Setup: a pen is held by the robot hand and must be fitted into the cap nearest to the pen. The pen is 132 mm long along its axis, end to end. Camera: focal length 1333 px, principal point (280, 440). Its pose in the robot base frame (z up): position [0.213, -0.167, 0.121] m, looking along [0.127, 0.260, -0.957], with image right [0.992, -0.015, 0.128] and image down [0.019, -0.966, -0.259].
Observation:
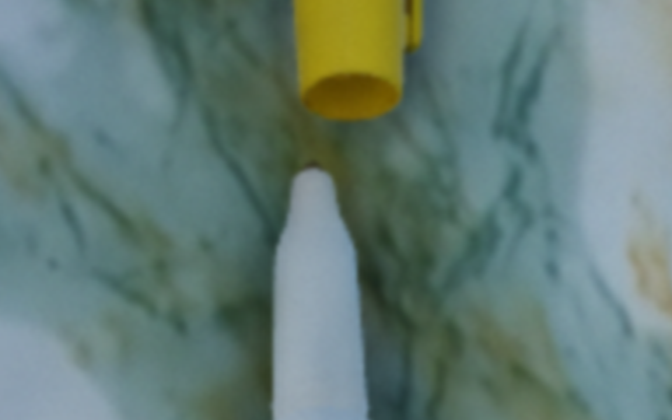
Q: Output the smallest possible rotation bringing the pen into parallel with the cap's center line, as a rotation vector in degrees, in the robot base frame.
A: [14, 0, 2]

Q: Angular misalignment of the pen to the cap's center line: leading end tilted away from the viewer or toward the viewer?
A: Away

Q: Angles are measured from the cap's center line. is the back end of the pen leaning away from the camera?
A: no

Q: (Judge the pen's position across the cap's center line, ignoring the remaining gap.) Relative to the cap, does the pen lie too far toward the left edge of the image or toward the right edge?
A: It lies too far toward the left edge.

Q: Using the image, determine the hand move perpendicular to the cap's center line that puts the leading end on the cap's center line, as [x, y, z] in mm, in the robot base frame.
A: [3.5, 0.0, 4.4]

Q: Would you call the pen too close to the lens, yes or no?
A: No

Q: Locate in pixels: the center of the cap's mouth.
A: (351, 97)

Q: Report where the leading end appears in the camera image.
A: (312, 163)

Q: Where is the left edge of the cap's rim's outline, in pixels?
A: (306, 99)

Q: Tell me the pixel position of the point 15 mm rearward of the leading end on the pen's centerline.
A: (315, 279)

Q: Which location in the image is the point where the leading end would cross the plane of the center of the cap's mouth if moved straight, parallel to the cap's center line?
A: (311, 116)
